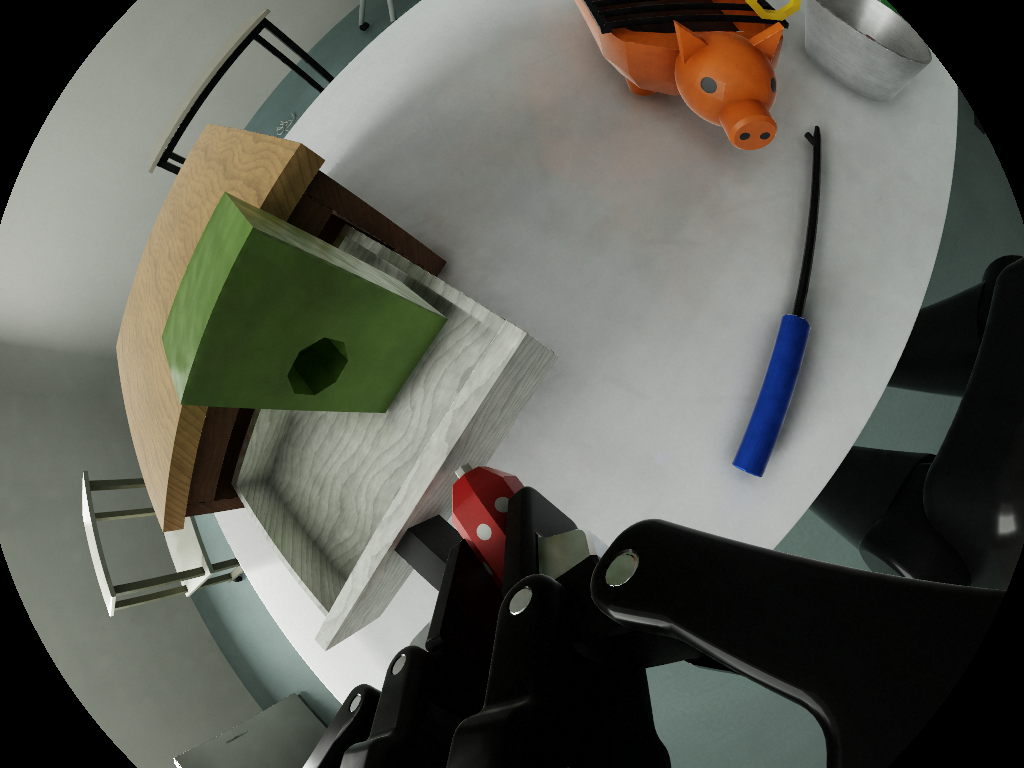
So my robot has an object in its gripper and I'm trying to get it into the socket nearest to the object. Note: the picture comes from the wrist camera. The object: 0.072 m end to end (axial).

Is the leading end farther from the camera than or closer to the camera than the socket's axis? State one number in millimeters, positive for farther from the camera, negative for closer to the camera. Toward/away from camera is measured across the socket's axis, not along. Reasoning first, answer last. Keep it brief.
Leading end at [462, 468], socket at [318, 367]
Gap along the axis ≈ 55.5 mm
Pushed straight in, it lands at [358, 363]
Its miss has a component of 23.7 px farther from the camera
Scale that way ≈ 1.77 px/mm
Offset = 23.7 / 1.77 = 13.4 mm
Final answer: 13.4
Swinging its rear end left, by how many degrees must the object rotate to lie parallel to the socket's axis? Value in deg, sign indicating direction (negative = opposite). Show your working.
Leading end at [462, 468]
20 mm back along its center line: [499, 520]
If it were straight, that would be at [510, 512]
The difference has a component of 13.4 px left
At about 3.38 px/mm, that's 13.4 / 3.38 = 4.0 mm
Its rear end leans asin(4.0 / 20) = 12° that way, so its leading end points right
Final answer: -12
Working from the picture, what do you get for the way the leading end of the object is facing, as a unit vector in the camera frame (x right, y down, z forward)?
[-0.58, -0.68, 0.45]
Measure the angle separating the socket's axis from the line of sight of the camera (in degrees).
49
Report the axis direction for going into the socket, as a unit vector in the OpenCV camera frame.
[-0.74, -0.60, 0.30]
